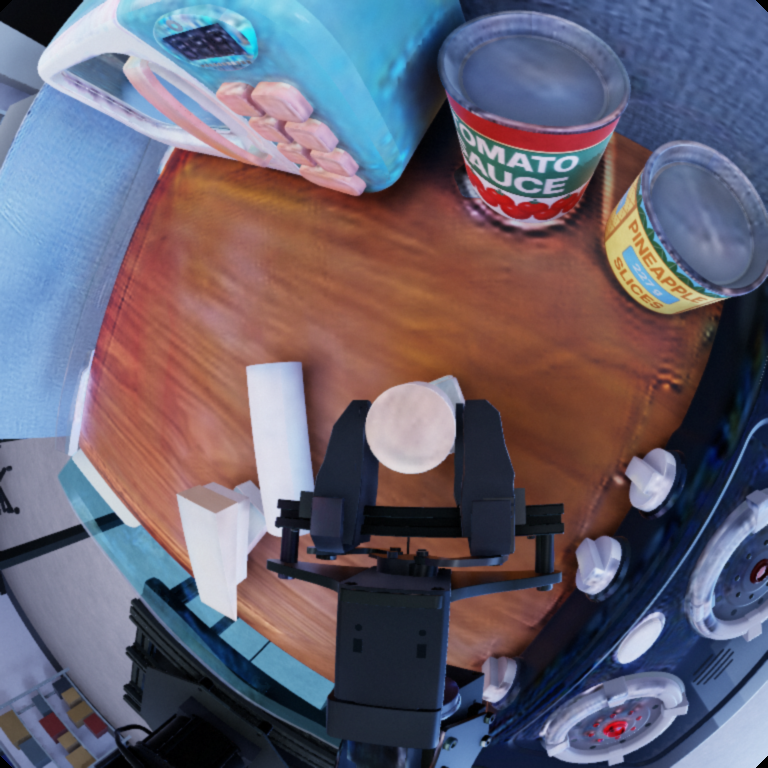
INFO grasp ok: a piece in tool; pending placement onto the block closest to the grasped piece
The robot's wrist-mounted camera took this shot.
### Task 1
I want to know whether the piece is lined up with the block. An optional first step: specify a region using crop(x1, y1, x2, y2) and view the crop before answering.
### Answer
crop(340, 340, 530, 530)
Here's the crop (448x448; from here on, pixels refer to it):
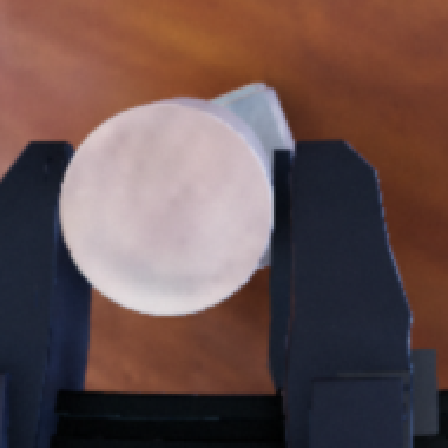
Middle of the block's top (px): (212, 197)
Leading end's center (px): (184, 185)
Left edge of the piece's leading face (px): (98, 183)
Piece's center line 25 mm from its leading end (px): (168, 207)
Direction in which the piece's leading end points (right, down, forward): [0.18, -0.03, 0.98]
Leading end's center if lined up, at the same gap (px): (208, 201)
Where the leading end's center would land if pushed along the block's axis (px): (188, 182)
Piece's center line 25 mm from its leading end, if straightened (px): (150, 208)

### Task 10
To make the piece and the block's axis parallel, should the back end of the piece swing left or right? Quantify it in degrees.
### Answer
Left, 6°

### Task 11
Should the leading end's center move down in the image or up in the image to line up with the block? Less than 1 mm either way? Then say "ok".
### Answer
Down

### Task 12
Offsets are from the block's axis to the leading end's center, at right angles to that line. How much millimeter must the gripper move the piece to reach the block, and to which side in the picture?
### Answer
4 mm to the right

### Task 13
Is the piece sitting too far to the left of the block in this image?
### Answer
Yes
